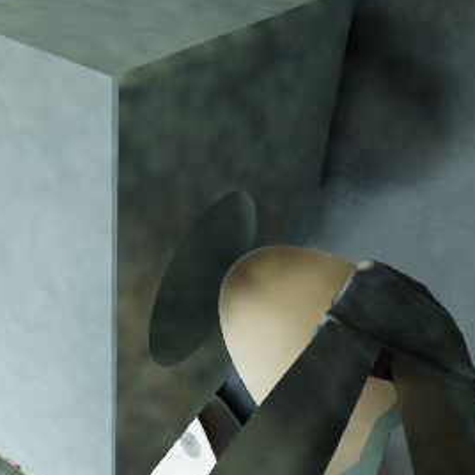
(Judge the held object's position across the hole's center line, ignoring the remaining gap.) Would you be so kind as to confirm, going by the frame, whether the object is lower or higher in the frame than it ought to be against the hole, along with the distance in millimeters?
Higher, 5 mm

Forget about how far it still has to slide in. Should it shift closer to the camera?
Yes

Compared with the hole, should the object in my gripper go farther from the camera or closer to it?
It should go closer to the camera.

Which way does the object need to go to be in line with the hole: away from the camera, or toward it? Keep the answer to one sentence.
It needs to go toward the camera.

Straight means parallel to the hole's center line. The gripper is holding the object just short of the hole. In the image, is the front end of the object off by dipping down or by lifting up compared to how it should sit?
up

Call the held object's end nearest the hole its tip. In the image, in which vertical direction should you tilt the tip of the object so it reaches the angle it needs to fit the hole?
Down

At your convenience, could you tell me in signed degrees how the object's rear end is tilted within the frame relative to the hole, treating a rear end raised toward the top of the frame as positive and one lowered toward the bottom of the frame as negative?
-15°
